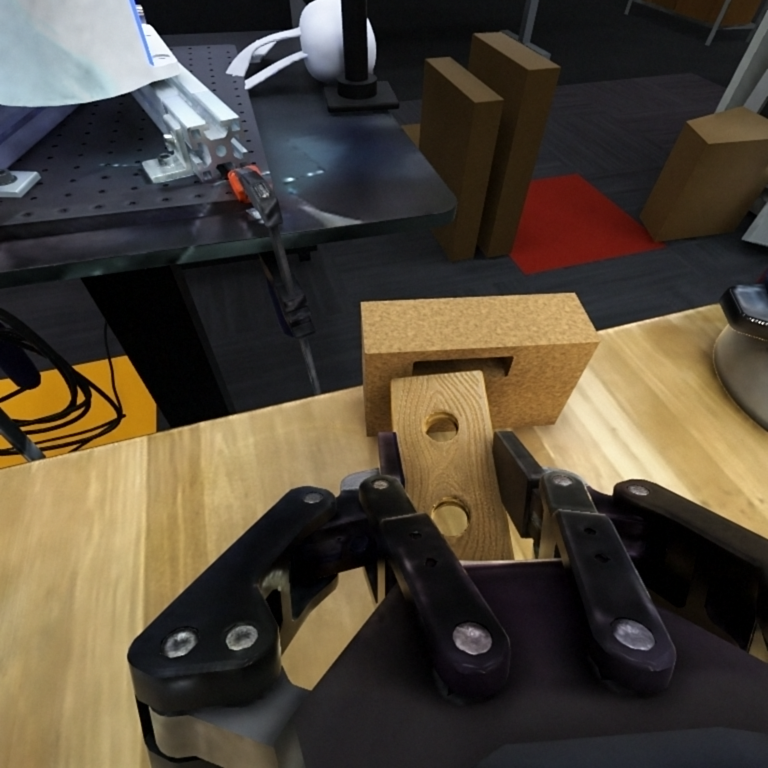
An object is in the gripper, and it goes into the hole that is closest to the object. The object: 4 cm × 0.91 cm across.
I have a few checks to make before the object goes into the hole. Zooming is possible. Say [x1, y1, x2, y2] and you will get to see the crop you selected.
[310, 320, 580, 590]
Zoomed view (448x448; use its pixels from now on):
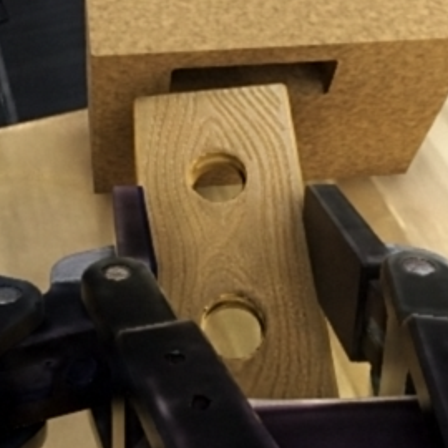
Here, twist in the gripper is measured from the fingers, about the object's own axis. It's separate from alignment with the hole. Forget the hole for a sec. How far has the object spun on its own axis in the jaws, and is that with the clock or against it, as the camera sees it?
9 degrees against the clock
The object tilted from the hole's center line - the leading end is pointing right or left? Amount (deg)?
5° right
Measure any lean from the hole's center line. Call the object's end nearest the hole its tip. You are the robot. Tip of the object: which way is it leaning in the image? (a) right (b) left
a
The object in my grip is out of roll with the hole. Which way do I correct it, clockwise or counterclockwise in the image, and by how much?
Clockwise, by 9°.
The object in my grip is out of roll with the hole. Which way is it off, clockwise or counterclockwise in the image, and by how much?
Counterclockwise, by 9°.
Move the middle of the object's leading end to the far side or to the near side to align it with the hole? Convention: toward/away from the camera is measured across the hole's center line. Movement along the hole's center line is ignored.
Far side
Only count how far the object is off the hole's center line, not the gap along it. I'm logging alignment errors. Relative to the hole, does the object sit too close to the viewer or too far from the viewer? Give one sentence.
It sits too close to the viewer.
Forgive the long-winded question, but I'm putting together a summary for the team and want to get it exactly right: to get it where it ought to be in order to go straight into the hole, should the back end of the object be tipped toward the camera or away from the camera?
Toward
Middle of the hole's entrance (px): [252, 82]
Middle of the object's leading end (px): [209, 97]
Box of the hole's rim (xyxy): [167, 59, 339, 103]
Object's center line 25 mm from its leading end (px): [217, 180]
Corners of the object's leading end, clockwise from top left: [132, 94], [285, 80], [283, 100], [136, 113]
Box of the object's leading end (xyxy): [132, 80, 285, 113]
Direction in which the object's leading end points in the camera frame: [-0.02, -0.83, 0.56]
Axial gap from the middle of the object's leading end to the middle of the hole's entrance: 5.0 mm
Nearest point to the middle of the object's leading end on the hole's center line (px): [255, 95]
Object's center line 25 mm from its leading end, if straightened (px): [225, 174]
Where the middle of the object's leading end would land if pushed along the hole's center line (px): [206, 83]
